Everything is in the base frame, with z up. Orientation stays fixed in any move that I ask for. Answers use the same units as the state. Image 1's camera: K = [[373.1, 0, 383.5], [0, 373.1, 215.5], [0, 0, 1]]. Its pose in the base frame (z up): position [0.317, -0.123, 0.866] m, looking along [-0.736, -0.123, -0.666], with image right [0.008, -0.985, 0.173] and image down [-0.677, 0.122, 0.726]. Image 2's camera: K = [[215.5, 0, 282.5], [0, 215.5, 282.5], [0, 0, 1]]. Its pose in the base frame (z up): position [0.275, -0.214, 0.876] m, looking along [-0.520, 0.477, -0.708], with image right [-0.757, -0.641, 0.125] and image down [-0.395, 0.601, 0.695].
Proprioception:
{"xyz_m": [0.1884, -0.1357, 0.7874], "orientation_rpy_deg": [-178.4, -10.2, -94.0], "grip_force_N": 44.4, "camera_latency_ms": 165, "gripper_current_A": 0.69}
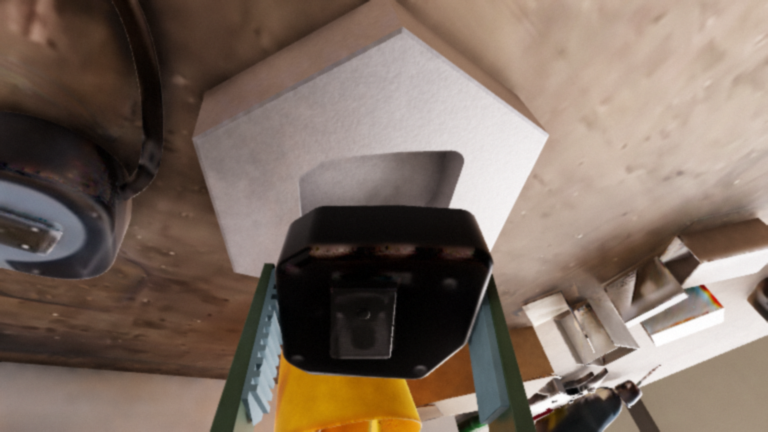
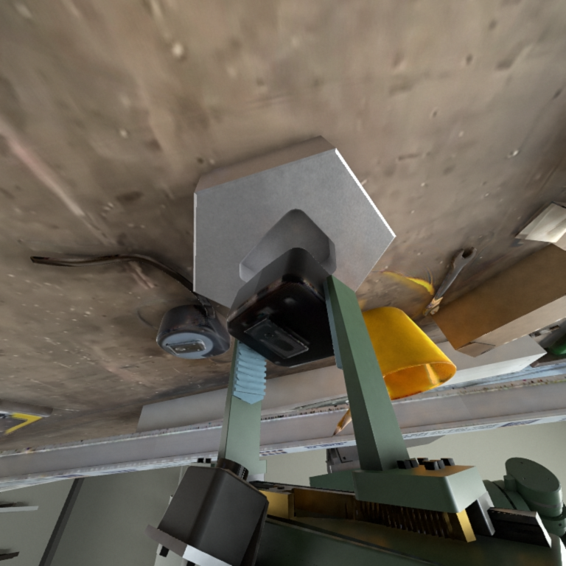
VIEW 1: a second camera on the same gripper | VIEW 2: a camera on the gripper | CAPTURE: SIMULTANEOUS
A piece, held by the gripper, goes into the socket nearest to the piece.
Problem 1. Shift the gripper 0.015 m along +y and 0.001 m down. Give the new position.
[0.1884, -0.1207, 0.7864]

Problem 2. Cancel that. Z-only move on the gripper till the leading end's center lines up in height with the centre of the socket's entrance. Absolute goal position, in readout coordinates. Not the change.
[0.1884, -0.1357, 0.7525]
